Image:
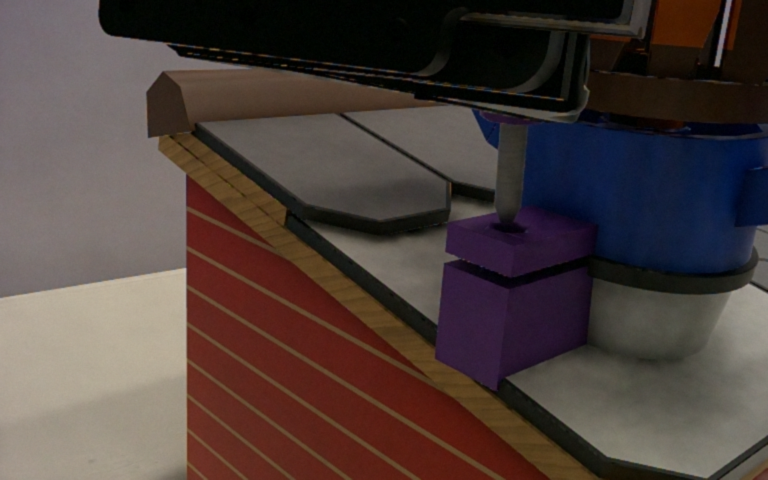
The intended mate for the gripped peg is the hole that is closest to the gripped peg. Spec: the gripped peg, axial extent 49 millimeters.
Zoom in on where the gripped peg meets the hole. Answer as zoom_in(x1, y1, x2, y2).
zoom_in(430, 100, 590, 260)
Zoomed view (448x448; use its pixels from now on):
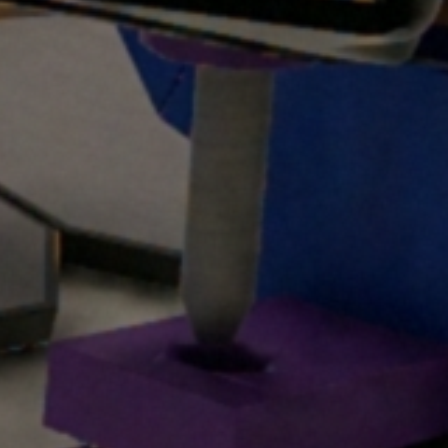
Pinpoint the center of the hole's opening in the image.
(219,355)
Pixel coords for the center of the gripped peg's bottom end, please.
(213,342)
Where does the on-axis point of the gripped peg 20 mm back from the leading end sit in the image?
(232,100)
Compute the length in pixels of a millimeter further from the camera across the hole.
3.3
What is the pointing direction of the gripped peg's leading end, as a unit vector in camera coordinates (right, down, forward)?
[-0.02, 0.93, 0.36]
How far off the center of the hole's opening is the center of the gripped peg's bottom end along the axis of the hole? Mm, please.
1.7 mm
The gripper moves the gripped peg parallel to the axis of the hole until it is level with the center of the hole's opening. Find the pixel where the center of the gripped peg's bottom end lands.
(211,362)
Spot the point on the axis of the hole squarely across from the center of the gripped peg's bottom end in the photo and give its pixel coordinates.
(222,335)
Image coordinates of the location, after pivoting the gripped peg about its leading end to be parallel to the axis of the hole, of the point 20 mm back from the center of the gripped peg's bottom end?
(243,97)
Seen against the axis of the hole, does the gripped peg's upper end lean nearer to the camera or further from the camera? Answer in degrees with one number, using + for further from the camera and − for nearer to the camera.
-3.8
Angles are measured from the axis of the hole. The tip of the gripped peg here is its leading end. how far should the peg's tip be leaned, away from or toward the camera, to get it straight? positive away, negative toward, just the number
-3.8°
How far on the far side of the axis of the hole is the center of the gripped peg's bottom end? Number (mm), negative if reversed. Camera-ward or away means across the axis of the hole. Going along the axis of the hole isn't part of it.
-2.3
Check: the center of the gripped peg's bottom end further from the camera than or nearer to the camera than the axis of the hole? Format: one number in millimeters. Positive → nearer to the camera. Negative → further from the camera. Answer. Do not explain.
2.3
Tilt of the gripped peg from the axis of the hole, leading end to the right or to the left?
right
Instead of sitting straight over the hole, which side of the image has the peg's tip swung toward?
Right
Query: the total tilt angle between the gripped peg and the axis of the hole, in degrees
4.4°
